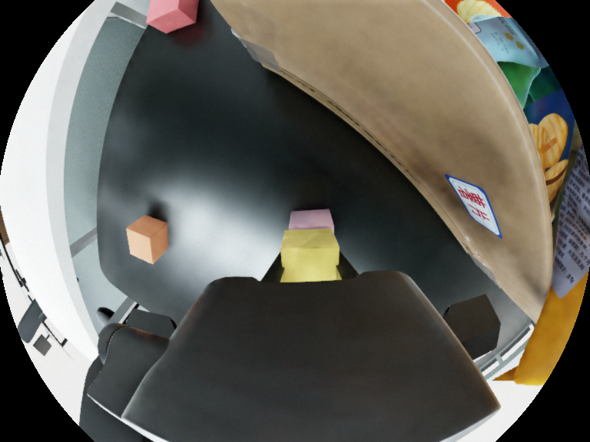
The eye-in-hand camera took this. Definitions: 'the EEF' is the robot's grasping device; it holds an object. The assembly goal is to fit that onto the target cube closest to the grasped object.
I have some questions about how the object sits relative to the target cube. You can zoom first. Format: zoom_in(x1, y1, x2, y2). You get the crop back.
zoom_in(260, 200, 370, 310)
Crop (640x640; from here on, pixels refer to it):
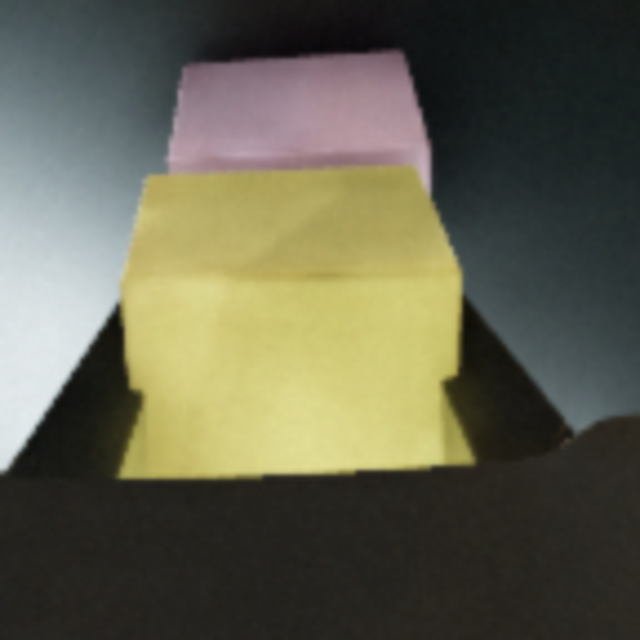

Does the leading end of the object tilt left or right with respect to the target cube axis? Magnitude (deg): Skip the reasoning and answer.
left, 1 degree

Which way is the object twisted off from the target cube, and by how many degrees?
Clockwise, 2°

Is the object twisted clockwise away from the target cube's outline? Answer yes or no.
Yes

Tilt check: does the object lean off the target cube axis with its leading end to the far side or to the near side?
far side

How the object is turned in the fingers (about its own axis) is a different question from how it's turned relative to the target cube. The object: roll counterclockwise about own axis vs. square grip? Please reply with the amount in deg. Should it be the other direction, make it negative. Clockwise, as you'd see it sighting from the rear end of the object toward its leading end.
0

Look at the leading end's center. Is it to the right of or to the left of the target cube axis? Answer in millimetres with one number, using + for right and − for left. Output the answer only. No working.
-3

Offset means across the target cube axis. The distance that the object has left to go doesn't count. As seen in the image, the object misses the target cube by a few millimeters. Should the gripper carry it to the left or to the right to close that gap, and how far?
To the right, 3 mm

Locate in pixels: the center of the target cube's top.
x=306, y=268

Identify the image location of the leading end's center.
x=285, y=291

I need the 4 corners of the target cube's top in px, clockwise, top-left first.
x=165, y=159, x=432, y=142, x=432, y=364, x=191, y=379

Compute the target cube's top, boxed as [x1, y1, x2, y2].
[165, 142, 432, 379]

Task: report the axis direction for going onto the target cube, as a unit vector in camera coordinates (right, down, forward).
[0.04, -0.41, 0.91]

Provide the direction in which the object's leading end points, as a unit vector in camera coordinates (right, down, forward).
[0.04, -0.27, 0.96]

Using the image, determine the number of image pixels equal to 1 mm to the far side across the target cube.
6.3

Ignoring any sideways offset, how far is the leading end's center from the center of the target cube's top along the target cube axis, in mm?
5 mm

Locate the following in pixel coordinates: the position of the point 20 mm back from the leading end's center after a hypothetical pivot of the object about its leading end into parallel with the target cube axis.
x=288, y=381

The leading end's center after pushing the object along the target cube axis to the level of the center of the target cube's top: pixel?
x=285, y=271
